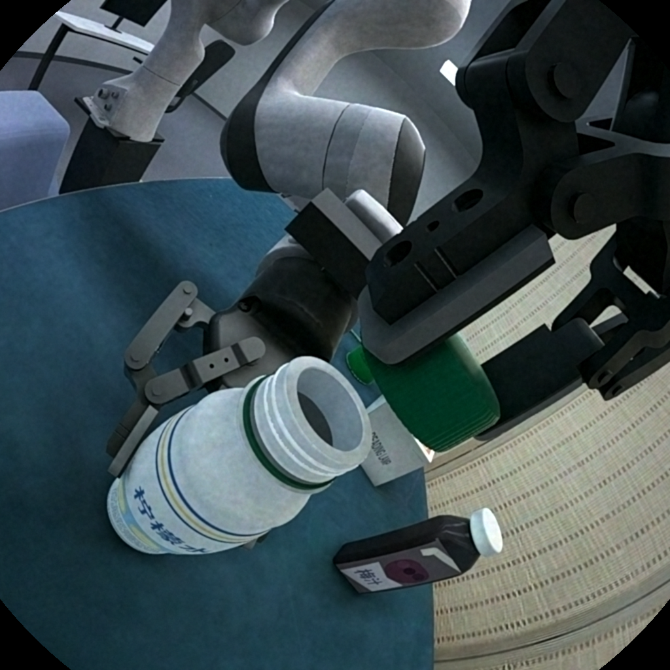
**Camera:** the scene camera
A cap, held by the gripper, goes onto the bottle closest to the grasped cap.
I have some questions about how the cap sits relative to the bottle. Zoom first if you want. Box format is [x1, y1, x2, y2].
[200, 260, 500, 560]
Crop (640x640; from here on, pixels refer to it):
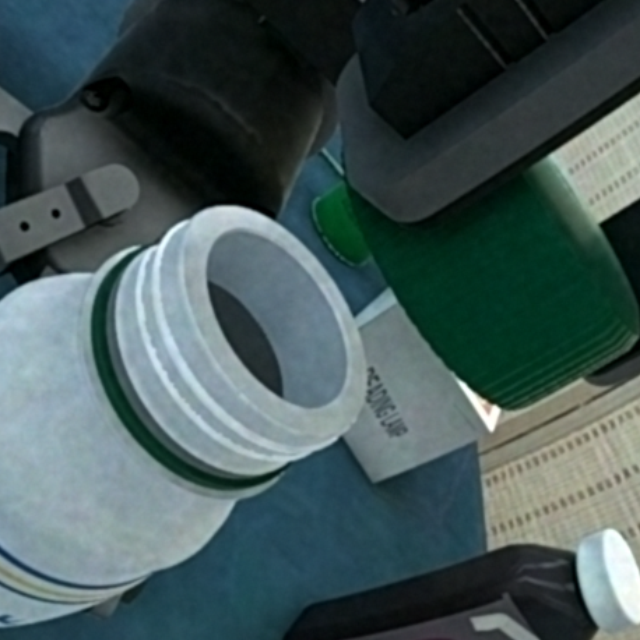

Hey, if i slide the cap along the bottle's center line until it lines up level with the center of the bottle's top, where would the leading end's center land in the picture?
x=333, y=333

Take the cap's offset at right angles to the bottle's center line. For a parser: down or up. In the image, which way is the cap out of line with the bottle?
down

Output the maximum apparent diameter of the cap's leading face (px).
329 px

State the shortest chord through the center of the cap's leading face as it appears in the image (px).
103 px

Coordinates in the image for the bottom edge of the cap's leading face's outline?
x=531, y=397

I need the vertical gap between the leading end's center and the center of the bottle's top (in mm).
19.5 mm

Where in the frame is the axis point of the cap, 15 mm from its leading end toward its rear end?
x=547, y=197

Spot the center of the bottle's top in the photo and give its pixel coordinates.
x=284, y=314

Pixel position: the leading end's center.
x=448, y=262

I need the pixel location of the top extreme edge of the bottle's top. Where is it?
x=217, y=202

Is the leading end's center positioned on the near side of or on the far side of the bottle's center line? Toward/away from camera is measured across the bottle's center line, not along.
Far side

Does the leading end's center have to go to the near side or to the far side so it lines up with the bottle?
Near side

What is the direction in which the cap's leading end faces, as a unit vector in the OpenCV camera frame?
[-0.72, 0.56, 0.40]

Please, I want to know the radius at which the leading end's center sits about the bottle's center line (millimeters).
9.9 mm
